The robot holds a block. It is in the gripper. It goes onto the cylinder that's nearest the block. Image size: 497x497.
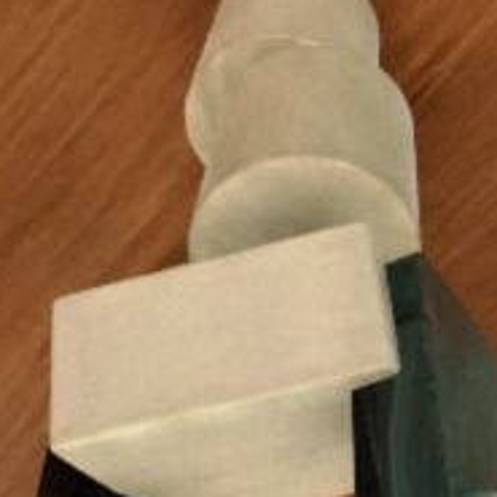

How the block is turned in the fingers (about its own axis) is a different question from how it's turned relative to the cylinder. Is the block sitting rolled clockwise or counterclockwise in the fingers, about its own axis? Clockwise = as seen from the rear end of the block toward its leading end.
clockwise

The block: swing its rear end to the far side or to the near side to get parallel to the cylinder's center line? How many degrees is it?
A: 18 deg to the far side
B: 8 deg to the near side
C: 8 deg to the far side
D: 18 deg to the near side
D

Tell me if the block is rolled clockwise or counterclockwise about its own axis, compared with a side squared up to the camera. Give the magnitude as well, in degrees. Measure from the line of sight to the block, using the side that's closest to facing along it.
counterclockwise, 15 deg

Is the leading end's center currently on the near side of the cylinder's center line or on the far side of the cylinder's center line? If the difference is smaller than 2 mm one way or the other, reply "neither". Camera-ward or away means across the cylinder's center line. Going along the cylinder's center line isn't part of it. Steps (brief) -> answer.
Leading end at (257, 325), cylinder at (305, 259)
Gap along the axis ≈ 18.3 mm
Pushed straight on, it lands at (274, 219)
Its miss has a component of 35.8 px to the near side
Scale that way ≈ 6.61 px/mm
Offset = 35.8 / 6.61 = 5.4 mm
Answer: near side

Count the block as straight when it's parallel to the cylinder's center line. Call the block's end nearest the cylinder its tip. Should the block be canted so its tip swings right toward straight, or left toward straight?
Right

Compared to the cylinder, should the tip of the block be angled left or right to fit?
Right.

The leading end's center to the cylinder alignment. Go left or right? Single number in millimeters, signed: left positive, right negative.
-4.3

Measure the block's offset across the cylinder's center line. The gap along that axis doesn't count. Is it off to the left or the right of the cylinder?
left
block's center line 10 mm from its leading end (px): (266, 417)
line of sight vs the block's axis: 62 deg
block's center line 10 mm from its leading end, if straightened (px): (244, 398)
